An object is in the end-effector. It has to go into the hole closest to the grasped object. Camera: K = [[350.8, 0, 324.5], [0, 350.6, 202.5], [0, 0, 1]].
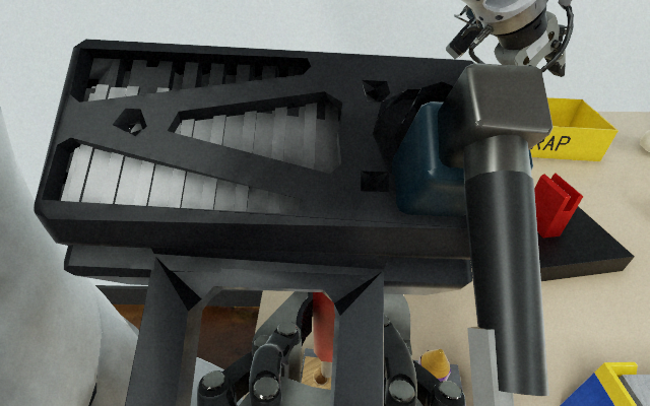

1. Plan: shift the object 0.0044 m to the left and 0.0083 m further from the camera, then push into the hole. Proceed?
Not yet. Swing the object's tail end 5.2 degrees further from the camera, pivoting on its bottom. Then make that move, and slide it straight in.

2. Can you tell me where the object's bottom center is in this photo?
[327, 371]

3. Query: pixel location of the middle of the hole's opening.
[321, 376]

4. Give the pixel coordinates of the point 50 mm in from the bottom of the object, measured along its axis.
[328, 341]

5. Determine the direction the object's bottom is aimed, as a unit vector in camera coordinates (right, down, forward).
[-0.01, 0.72, 0.70]

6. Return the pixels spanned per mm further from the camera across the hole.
1.3

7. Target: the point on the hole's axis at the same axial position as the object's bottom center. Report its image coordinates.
[321, 360]

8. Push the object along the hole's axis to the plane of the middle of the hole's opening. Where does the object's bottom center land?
[326, 387]

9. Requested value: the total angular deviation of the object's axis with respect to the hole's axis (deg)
5.2 degrees
